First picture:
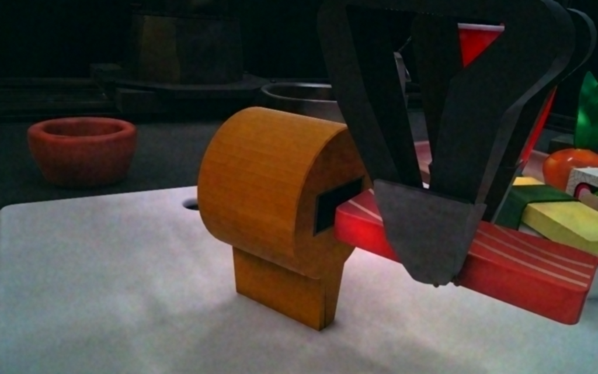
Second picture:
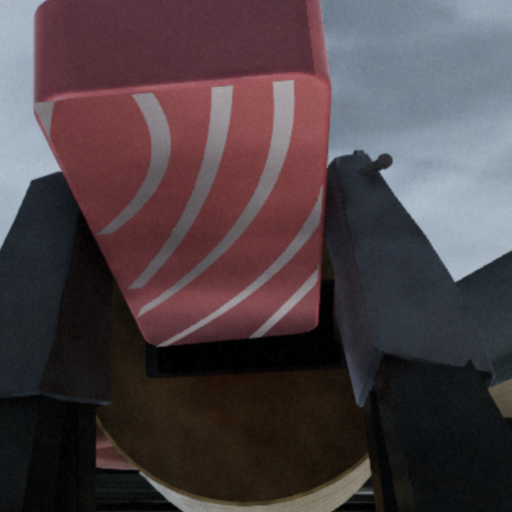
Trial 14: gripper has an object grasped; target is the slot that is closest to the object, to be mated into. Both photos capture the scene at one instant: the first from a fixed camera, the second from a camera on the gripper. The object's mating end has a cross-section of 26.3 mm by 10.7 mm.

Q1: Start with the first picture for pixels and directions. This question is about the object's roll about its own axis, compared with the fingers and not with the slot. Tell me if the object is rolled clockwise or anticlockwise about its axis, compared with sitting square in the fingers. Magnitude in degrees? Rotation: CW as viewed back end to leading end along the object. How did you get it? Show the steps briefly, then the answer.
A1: Across its leading end, its midline runs from [349, 224] to [352, 197]
Square in the fingers, that would run from [349, 225] to [352, 196]
So it's rolled about 2° anticlockwise
=> 2 degrees anticlockwise
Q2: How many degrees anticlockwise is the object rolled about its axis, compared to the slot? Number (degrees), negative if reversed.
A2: 3
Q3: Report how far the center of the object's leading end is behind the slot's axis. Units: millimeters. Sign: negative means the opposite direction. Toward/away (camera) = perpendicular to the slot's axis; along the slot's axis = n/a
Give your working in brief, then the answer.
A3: The first picture: leading end at [350, 211], slot at [340, 204]
The second picture: leading end at [230, 308], slot at [247, 328]
Let g be the gap along the axis, d the offset away from the first picture's camera, and s the offset downward in the first picture
s ≈ 1.3 mm
In the first picture it looks 4.2 mm out along the axis: 0.89 g + 0.46 d = 4.2
In the second picture it looks -2.1 mm across the axis (right is positive): -0.86 d + 0.51 s = -2.1
Solving: g = 3.1 mm, d = 3.2 mm
=> 3.2
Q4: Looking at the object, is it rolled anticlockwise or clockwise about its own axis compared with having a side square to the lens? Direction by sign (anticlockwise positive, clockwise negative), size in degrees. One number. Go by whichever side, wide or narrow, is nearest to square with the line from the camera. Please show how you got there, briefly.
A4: Across its leading end, its midline runs from [349, 224] to [352, 197]
Square to the camera, that would run from [345, 225] to [355, 196]
So it's rolled about 27° anticlockwise
=> 27
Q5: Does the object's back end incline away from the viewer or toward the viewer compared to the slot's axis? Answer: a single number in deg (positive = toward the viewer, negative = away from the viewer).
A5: 0
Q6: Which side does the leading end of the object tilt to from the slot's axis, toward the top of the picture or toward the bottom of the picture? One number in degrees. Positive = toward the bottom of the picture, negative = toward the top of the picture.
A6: -1
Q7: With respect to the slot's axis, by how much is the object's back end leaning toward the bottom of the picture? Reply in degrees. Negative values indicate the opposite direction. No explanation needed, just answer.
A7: 1
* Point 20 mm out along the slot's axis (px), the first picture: [392, 220]
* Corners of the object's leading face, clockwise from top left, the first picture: [332, 207], [369, 187], [366, 214], [330, 236]
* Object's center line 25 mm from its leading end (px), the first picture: [417, 233]
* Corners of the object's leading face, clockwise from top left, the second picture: [150, 283], [306, 269], [313, 333], [153, 348]
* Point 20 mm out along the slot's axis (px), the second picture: [240, 287]
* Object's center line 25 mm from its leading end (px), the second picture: [218, 248]
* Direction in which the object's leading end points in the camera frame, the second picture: [0.02, 0.37, 0.93]
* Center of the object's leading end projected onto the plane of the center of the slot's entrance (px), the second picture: [232, 314]
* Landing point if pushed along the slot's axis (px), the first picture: [343, 208]
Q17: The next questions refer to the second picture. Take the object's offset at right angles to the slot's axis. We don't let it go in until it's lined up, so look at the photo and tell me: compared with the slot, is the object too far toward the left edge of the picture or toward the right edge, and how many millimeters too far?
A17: Toward the left edge, 2.0 mm
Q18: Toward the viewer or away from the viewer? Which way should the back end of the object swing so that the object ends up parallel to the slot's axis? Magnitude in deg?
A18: 1 degree toward
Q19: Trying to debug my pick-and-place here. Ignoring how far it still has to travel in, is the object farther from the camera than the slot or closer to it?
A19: Farther
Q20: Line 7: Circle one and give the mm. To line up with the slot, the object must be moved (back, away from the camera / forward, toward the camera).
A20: Forward, toward the camera, 2.8 mm
